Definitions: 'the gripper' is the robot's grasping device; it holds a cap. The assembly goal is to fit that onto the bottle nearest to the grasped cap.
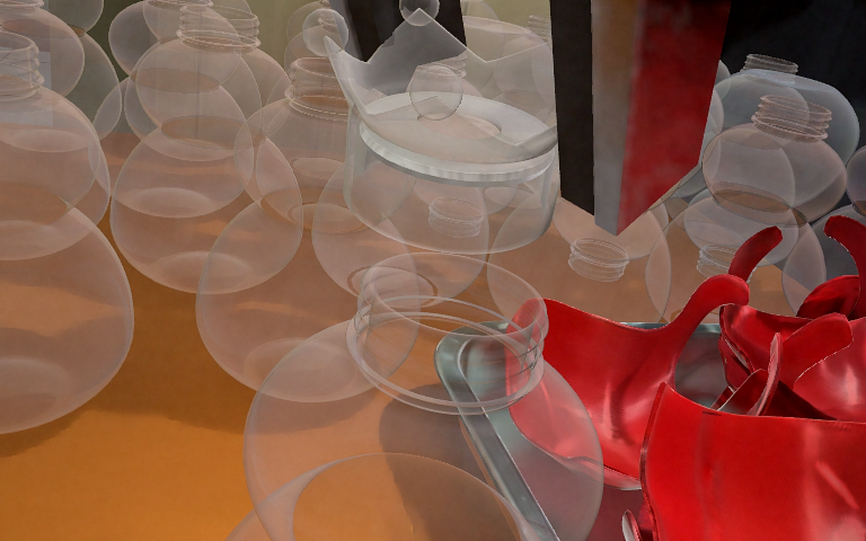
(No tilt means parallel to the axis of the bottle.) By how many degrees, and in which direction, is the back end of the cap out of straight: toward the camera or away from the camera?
8°, toward the camera
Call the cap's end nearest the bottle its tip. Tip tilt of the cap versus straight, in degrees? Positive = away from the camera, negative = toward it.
+8°
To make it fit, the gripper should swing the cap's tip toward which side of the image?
Left
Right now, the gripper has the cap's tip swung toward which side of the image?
Right
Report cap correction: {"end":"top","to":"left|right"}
{"end":"top","to":"right"}
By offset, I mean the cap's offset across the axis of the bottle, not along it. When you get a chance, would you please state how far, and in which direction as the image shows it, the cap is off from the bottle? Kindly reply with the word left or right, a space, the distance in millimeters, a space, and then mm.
left 5 mm
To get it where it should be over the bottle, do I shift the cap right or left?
right
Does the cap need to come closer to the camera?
No.
